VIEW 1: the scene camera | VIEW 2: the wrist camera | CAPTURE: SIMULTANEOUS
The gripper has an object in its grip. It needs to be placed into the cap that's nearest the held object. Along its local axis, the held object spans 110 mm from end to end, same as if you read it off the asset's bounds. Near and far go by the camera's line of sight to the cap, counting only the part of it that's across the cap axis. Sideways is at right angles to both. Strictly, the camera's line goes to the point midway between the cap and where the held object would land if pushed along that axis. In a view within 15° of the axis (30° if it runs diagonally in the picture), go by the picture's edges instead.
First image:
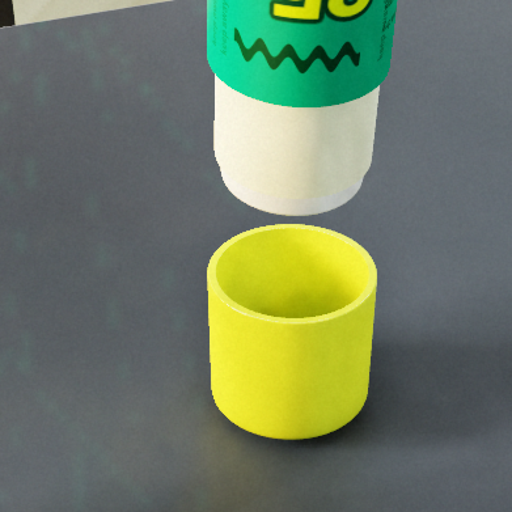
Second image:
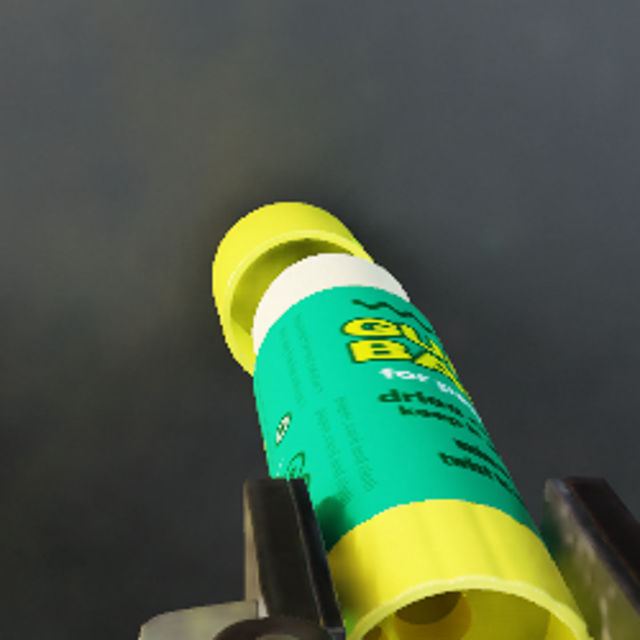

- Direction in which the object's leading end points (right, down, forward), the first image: [-0.06, 0.70, 0.71]
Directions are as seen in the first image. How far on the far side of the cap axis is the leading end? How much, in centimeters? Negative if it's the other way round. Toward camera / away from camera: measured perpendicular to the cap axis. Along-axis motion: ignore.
0.38
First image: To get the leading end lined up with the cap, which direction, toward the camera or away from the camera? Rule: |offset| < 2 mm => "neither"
Toward
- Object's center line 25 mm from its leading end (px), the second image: x=349, y=378
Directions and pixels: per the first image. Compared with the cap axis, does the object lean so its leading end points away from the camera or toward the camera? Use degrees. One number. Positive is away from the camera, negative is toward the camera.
4.9
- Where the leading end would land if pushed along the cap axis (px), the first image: x=290, y=259
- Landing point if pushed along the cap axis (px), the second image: x=315, y=294
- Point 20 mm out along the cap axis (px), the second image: x=320, y=343
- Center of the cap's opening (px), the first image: x=292, y=271
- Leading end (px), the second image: x=330, y=321
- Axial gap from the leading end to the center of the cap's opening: 1.82 cm
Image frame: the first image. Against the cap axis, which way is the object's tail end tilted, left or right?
Right
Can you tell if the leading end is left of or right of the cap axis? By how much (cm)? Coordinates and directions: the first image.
0.04 cm left
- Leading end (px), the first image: x=292, y=173
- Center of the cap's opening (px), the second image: x=305, y=312
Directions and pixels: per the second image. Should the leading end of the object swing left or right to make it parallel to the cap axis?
Left
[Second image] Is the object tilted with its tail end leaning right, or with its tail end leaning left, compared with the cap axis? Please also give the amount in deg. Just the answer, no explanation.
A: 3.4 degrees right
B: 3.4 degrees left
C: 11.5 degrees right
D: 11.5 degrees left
B
